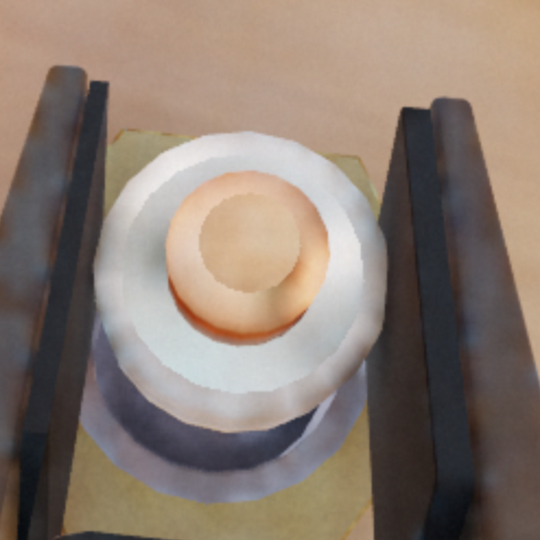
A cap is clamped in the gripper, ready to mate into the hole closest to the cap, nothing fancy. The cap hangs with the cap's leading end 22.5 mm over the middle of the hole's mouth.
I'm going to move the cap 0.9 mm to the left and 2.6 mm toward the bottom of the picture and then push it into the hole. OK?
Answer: Yes. It's already straight, so go ahead.

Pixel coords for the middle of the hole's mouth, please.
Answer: (217, 344)

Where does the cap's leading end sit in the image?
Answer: (234, 298)

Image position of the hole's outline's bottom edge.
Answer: (219, 473)

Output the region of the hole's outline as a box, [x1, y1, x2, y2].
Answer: [91, 222, 343, 471]

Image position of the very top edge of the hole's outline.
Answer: (214, 220)

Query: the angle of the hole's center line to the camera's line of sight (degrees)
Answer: 8 degrees

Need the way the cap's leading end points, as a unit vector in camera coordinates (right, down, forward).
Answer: [0.06, 0.19, 0.98]

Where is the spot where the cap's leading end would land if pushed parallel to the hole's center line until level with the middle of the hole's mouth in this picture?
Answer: (223, 325)
